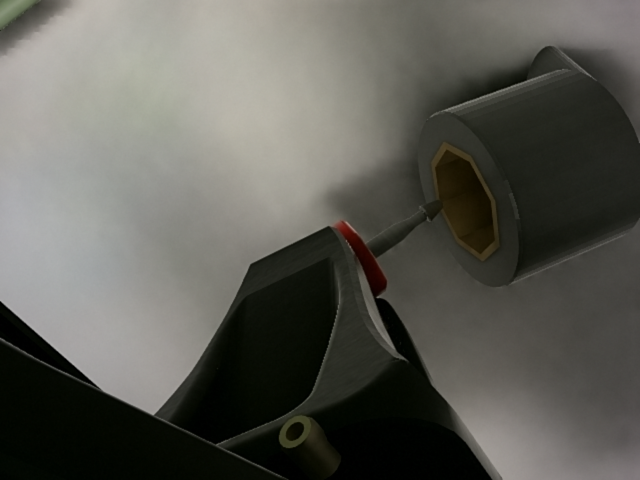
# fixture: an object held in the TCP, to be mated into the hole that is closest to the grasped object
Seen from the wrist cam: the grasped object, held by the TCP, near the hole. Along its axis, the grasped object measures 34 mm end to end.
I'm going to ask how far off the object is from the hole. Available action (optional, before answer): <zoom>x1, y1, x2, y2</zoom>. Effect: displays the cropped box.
<zoom>310, 60, 570, 320</zoom>
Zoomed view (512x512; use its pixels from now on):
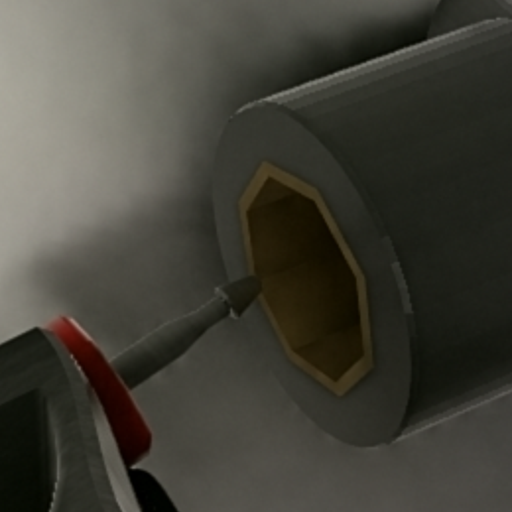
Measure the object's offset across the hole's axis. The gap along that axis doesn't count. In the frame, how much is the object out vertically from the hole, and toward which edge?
1.5 mm, toward the top edge
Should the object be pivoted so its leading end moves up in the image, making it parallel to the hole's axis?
no
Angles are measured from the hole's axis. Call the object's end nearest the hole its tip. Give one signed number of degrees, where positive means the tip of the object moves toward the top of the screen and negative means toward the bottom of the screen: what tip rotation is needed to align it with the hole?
-13
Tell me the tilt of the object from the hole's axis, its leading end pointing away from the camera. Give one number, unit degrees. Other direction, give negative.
-10
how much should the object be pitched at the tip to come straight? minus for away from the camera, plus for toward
-10°
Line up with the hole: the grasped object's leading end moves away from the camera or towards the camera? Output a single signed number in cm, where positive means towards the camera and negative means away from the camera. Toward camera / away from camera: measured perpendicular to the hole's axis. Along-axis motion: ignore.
0.90
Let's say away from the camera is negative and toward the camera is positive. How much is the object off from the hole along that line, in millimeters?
-9.0 mm
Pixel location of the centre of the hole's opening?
(302, 280)
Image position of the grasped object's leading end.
(259, 281)
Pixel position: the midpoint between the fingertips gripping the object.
(9, 432)
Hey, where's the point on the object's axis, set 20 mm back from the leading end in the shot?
(108, 383)
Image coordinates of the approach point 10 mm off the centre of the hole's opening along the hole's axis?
(217, 313)
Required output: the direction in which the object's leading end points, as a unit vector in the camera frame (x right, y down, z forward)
[0.83, -0.56, 0.07]
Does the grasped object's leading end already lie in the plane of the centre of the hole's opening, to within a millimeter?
yes
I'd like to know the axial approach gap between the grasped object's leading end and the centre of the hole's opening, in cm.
0.06 cm
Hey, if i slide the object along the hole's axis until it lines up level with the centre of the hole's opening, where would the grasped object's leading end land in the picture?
(263, 279)
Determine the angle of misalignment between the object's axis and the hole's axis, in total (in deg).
16 degrees
